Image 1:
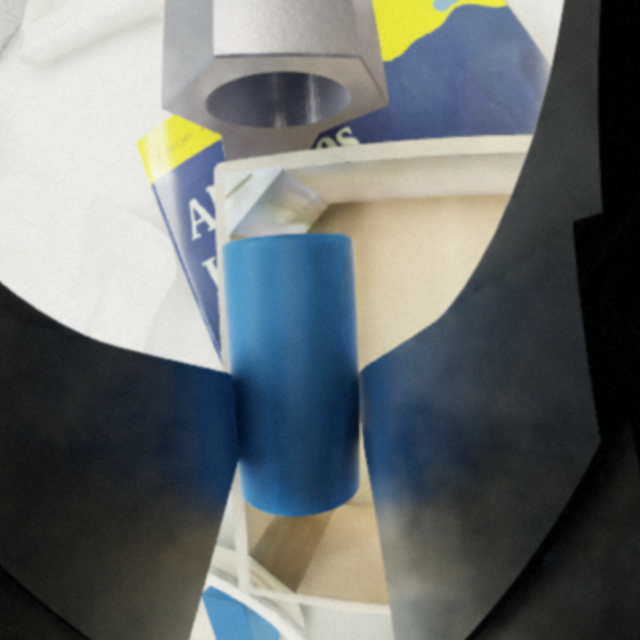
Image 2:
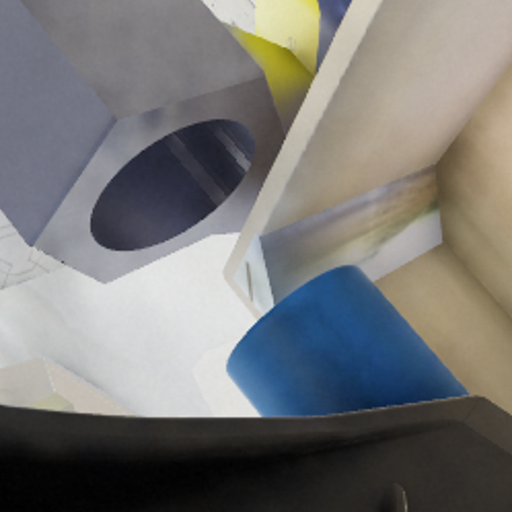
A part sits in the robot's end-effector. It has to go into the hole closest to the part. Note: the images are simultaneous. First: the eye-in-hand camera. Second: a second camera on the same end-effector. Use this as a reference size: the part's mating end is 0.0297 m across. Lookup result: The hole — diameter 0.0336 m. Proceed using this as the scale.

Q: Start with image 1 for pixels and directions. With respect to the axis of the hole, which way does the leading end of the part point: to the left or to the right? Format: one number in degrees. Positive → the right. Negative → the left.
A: -1

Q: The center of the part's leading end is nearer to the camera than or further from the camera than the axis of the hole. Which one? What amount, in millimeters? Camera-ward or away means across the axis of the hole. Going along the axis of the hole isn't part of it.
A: 1.9 mm further

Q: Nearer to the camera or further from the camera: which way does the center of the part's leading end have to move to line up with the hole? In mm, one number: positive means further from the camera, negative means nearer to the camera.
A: -1.9

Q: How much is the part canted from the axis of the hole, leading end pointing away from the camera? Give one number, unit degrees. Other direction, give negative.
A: 0
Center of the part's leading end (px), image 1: x=286, y=239
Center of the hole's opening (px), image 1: x=278, y=103
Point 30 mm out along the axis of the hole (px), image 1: x=285, y=231
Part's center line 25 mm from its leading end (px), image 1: x=293, y=350
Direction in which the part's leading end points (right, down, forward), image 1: [-0.06, -1.00, -0.02]
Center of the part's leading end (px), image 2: x=292, y=317
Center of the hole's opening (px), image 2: x=178, y=188
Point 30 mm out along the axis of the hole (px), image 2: x=279, y=313
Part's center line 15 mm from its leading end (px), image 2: x=346, y=382
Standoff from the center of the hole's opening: 31.7 mm
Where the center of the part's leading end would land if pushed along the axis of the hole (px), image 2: x=186, y=187
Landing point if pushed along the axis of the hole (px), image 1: x=278, y=106

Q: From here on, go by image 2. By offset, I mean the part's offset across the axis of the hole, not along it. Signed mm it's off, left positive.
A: -1.3 mm
